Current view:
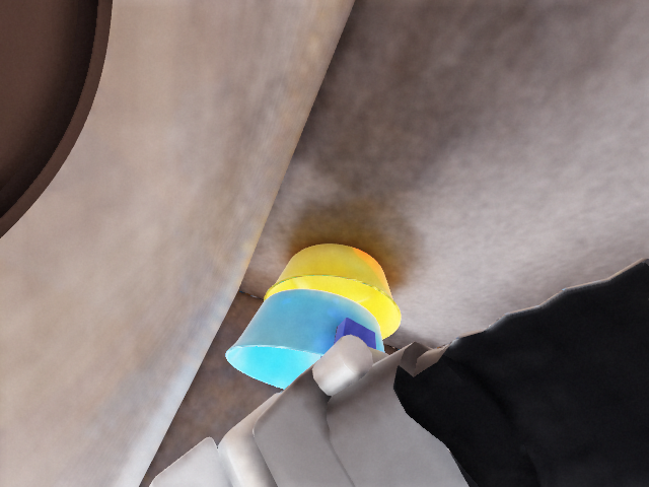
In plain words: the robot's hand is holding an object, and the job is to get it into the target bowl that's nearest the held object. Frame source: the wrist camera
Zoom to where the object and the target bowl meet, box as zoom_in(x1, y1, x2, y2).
zoom_in(150, 160, 440, 450)
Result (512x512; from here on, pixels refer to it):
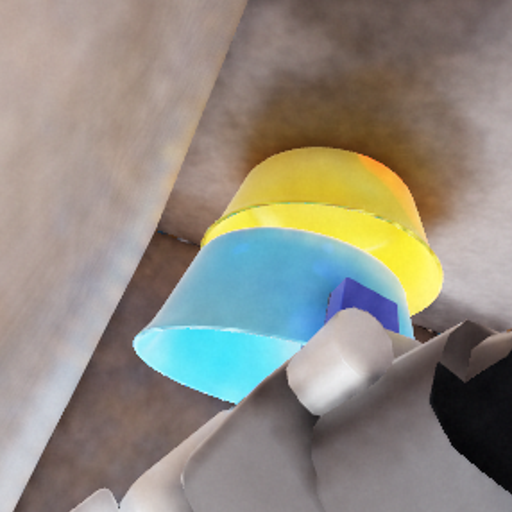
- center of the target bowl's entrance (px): (317, 275)
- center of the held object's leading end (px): (300, 279)
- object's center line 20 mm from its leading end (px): (291, 322)
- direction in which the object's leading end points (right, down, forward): [0.18, -0.71, 0.68]
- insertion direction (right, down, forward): [0.13, -0.68, 0.72]
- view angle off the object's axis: 65.5°
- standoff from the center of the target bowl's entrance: 6.2 mm
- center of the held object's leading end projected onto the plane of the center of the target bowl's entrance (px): (302, 267)
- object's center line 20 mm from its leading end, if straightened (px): (293, 321)
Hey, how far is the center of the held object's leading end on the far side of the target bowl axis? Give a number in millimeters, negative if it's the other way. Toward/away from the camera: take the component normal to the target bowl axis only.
-5.6
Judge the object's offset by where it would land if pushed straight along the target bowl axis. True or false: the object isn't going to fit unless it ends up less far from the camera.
False
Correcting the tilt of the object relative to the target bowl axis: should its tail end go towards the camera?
yes
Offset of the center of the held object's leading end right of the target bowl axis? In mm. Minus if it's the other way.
-8.0
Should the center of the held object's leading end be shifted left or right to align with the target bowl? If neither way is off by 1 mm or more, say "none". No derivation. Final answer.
right
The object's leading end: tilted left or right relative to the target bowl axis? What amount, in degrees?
2.7° right
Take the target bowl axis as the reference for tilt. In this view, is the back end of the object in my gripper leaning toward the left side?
Yes
